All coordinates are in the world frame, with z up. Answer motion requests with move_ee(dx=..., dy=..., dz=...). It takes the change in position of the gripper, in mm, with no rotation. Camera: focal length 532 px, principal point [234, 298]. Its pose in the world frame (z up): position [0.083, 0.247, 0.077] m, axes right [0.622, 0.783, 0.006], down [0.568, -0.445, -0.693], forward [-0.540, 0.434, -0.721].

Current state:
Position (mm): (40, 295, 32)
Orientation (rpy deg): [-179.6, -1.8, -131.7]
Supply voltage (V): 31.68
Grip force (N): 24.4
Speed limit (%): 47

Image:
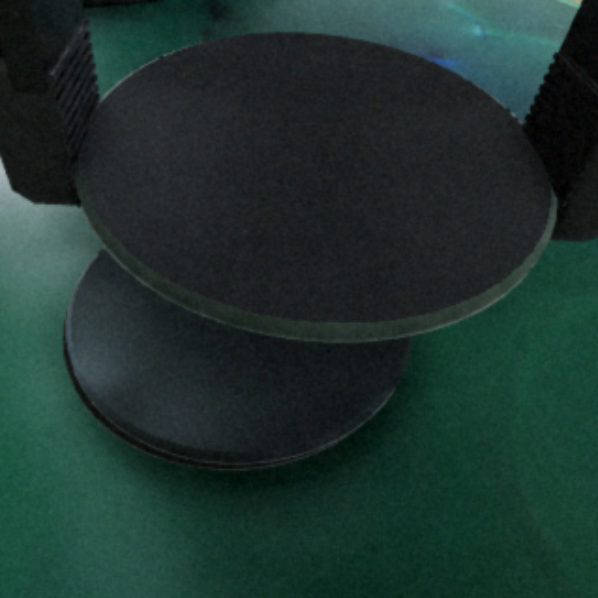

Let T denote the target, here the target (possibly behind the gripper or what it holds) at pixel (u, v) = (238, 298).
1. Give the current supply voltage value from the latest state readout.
31.68 V

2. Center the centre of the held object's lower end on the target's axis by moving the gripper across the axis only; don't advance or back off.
move_ee(dx=-8, dy=-6, dz=0)

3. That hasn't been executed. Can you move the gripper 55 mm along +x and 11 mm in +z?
move_ee(dx=55, dy=0, dz=11)
